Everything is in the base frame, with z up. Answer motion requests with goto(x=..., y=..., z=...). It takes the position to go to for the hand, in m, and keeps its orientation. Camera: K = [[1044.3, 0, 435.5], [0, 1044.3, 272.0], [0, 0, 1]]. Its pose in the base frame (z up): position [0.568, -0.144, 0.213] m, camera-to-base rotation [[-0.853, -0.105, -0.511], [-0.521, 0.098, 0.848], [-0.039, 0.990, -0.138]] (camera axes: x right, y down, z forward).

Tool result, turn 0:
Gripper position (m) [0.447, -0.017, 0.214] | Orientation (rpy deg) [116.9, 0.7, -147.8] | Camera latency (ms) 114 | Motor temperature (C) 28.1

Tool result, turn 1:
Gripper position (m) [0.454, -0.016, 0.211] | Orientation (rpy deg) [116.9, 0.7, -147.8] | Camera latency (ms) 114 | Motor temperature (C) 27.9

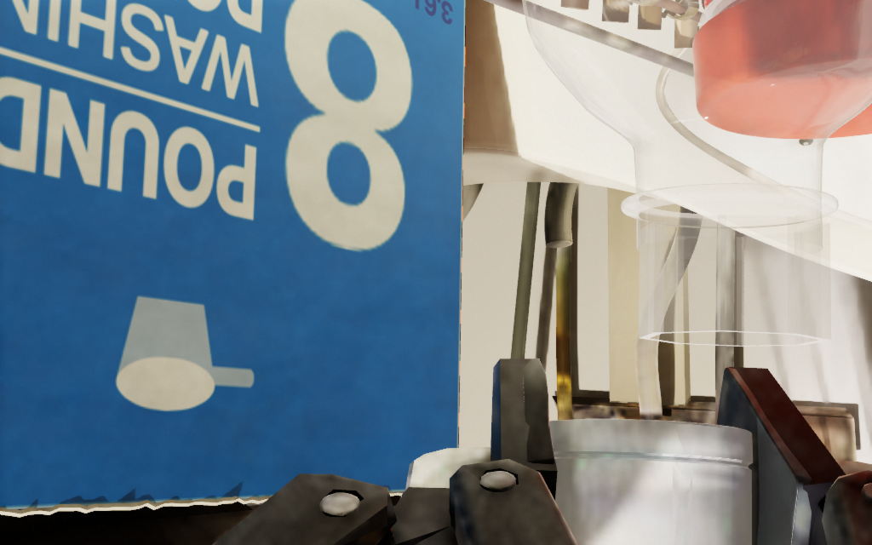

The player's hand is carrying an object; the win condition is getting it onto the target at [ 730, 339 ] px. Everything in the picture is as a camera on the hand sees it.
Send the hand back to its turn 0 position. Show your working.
Now at [0.454, -0.016, 0.211]
Move by [-0.007, -0.001, 0.003]
x: 0.454 - 0.007 = 0.447
y: -0.016 - 0.001 = -0.017
z: 0.211 + 0.003 = 0.214
So: goto(x=0.447, y=-0.017, z=0.214)

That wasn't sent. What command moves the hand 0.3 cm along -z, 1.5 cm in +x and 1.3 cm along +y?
goto(x=0.469, y=-0.003, z=0.208)
